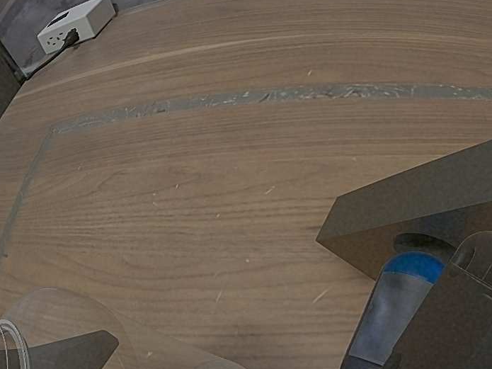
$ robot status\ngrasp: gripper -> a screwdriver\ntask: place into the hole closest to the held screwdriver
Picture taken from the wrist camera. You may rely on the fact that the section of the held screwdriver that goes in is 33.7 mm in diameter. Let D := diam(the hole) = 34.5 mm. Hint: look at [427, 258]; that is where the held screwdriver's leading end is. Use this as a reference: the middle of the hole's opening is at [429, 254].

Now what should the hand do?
It's lined up and straight, so slide it straight in.
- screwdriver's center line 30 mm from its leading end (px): [404, 320]
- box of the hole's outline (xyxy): [392, 233, 466, 272]
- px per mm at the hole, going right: 2.3
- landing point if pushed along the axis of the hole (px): [428, 254]
